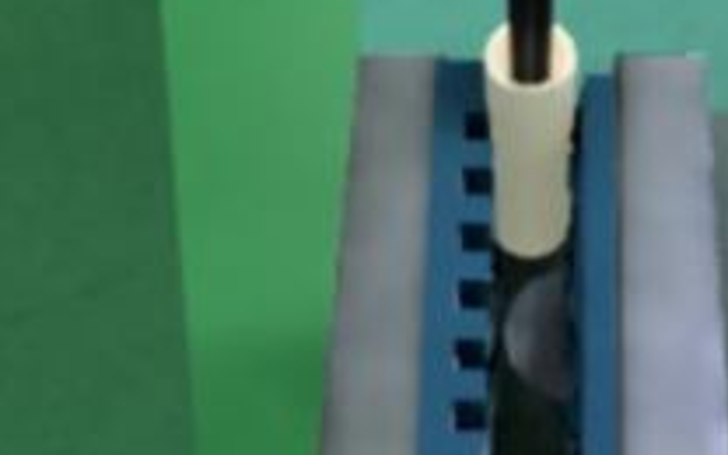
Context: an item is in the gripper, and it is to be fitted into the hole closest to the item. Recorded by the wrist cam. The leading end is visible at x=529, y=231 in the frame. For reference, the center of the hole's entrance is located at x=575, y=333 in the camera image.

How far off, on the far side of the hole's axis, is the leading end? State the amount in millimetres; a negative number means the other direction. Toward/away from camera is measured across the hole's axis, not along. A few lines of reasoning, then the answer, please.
Leading end at x=529, y=231, hole at x=575, y=333
Gap along the axis ≈ 12.7 mm
Pushed straight in, it lands at x=528, y=308
Its miss has a component of 23.1 px to the far side
Scale that way ≈ 11.41 px/mm
Offset = 23.1 / 11.41 = 2.0 mm
Answer: 2.0

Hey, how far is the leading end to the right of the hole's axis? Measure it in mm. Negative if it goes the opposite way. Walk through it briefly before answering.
Leading end at x=529, y=231, hole at x=575, y=333
Gap along the axis ≈ 12.7 mm
Pushed straight in, it lands at x=528, y=308
Its miss has a component of 48.3 px left
Scale that way ≈ 12.71 px/mm
Offset = 48.3 / 12.71 = 3.8 mm
Answer: -3.8

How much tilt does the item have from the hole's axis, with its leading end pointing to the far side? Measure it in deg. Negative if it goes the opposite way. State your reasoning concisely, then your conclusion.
Leading end at x=529, y=231
20 mm back along its center line: x=530, y=78
If it were straight, that would be at x=533, y=81
The difference has a component of 2.7 px to the far side
At about 13.11 px/mm, that's 2.7 / 13.11 = 0.2 mm
Its rear end leans asin(0.2 / 20) = 1° that way, so its leading end points to the near side
Answer: -1

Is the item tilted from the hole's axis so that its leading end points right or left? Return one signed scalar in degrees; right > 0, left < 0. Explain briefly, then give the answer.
Leading end at x=529, y=231
20 mm back along its center line: x=530, y=78
If it were straight, that would be at x=533, y=81
The difference has a component of 3.2 px left
At about 15.62 px/mm, that's 3.2 / 15.62 = 0.2 mm
Its rear end leans asin(0.2 / 20) = 1° that way, so its leading end points right
Answer: 1

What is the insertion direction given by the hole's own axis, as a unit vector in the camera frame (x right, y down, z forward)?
[0.03, 0.48, 0.88]
